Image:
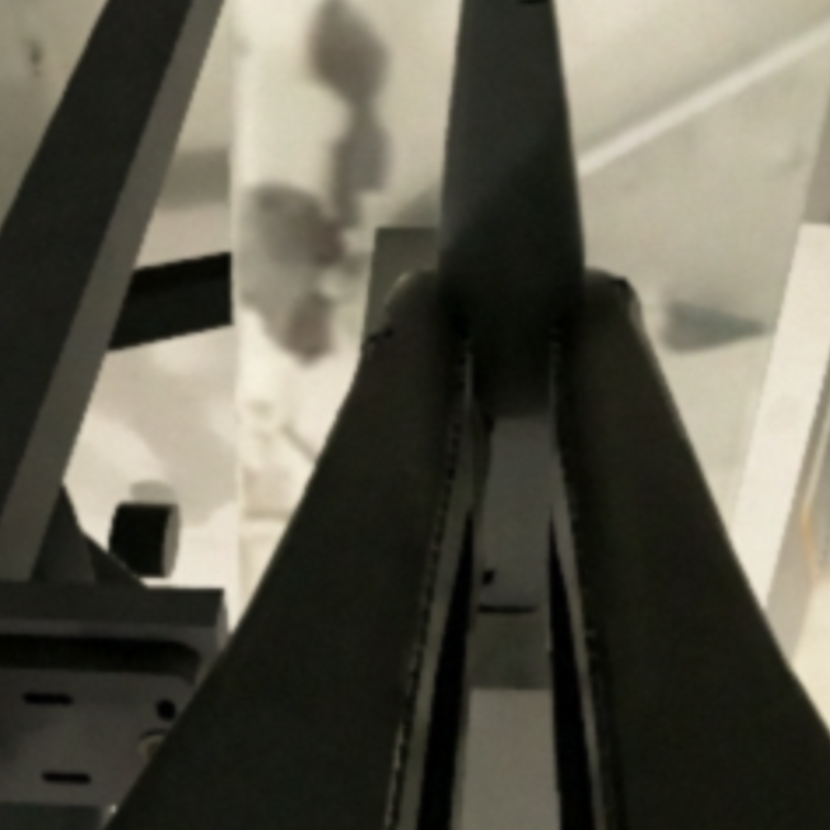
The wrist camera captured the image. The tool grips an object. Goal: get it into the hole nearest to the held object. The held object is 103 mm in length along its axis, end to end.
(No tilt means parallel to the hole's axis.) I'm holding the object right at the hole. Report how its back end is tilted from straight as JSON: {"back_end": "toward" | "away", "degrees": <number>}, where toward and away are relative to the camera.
{"back_end": "toward", "degrees": 17}

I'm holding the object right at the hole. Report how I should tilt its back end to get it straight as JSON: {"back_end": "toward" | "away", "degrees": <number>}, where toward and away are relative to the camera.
{"back_end": "away", "degrees": 17}

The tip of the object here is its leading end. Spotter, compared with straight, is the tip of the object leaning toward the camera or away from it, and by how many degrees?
Away from the camera, 17°

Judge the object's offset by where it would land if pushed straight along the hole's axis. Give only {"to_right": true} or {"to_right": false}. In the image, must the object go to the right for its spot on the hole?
{"to_right": false}

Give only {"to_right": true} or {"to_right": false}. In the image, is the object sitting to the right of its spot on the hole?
{"to_right": true}

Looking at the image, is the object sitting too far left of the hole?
No

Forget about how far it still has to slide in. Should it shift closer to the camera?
No
